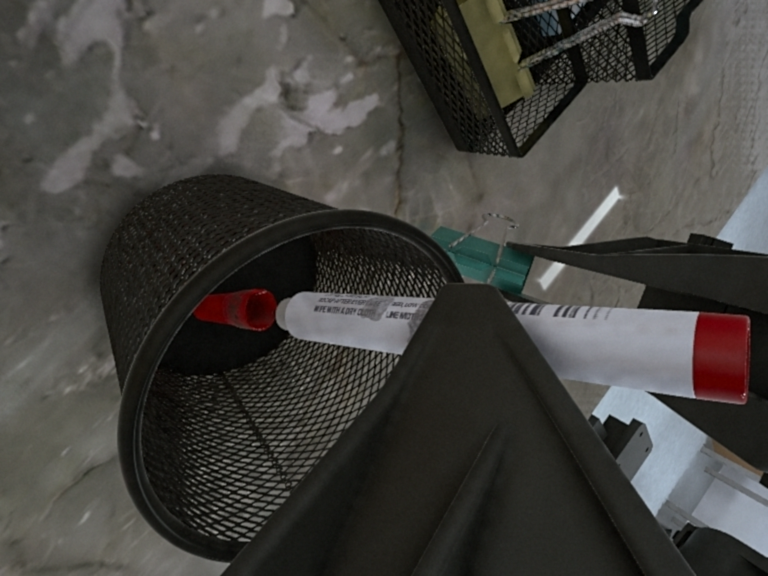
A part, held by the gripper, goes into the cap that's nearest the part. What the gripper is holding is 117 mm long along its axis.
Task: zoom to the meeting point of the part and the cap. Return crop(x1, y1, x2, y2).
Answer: crop(210, 220, 380, 390)
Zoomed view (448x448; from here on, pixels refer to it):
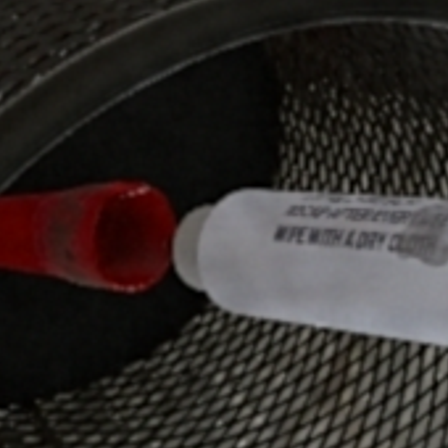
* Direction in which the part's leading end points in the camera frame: [-0.76, -0.02, 0.65]
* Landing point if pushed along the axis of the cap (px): (100,241)
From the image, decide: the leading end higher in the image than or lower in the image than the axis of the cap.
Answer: Lower
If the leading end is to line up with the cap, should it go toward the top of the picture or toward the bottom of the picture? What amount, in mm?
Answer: Up, 0.8 mm
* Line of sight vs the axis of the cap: 39°
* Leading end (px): (166,243)
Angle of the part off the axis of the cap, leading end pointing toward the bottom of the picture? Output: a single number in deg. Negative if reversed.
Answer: -2
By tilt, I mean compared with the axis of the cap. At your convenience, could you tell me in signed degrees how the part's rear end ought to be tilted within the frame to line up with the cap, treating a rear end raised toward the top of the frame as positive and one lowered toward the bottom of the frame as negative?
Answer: +2°
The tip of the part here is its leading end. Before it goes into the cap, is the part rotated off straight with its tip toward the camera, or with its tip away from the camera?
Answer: It's rotated with its tip away from the camera.
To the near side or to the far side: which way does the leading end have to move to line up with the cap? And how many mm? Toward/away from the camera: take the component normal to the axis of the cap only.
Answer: Far side, 5.5 mm
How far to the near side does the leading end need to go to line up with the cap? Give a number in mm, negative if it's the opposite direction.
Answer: -5.5
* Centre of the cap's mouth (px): (135,236)
